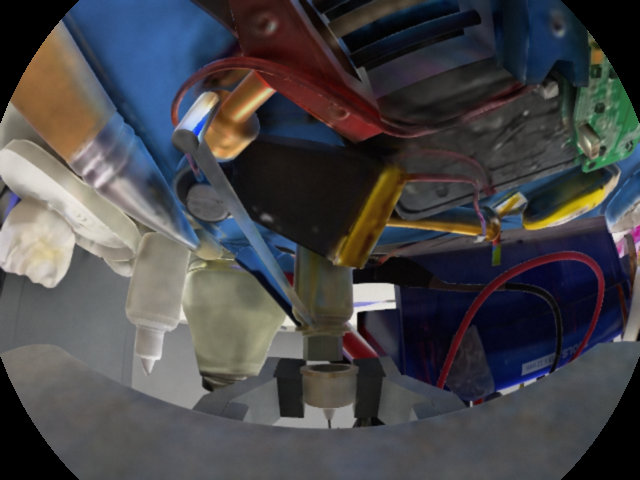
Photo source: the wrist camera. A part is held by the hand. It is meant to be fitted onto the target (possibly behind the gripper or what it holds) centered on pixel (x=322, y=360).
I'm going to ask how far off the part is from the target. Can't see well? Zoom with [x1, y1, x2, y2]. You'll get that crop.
[280, 330, 400, 450]
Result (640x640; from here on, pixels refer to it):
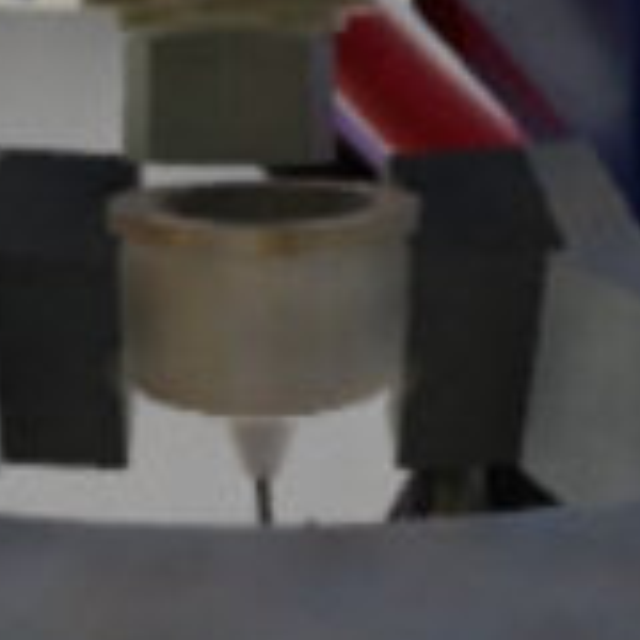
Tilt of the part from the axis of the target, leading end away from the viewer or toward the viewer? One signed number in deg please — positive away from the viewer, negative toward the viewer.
-5
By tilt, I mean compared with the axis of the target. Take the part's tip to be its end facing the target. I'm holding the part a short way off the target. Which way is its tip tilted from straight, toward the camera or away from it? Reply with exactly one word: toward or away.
toward
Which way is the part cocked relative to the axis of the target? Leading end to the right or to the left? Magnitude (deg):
0 degrees
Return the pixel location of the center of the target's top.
[228, 162]
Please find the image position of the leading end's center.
[262, 201]
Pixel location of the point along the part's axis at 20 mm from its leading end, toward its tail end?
[261, 482]
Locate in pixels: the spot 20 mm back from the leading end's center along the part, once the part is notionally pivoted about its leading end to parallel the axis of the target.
[260, 491]
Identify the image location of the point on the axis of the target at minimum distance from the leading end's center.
[228, 199]
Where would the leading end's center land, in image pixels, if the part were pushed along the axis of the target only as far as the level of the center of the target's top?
[262, 163]
